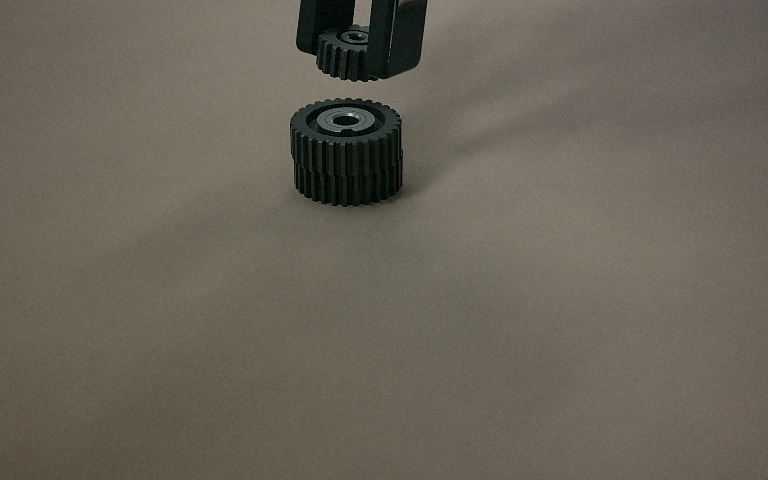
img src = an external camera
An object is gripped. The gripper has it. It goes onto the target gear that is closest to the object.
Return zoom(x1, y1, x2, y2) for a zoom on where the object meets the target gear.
zoom(230, 0, 450, 220)
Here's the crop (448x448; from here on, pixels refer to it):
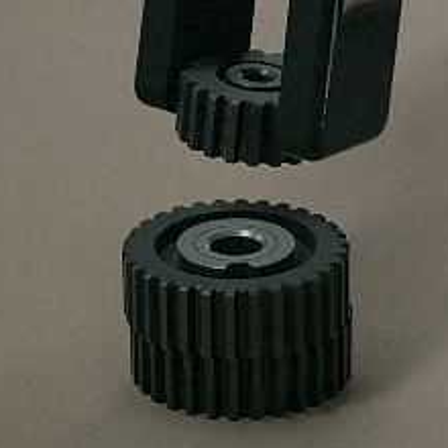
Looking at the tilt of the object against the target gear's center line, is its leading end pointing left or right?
left
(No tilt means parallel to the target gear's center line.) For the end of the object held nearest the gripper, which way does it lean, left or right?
right
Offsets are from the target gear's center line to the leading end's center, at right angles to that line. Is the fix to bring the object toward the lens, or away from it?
Toward the lens, 14 mm.
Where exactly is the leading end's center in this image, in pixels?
[251, 137]
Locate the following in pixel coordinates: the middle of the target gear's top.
[236, 242]
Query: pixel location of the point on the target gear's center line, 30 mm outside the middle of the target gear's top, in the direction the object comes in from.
[233, 46]
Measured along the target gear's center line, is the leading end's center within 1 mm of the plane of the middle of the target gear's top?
no
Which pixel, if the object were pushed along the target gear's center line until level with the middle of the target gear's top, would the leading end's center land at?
[252, 201]
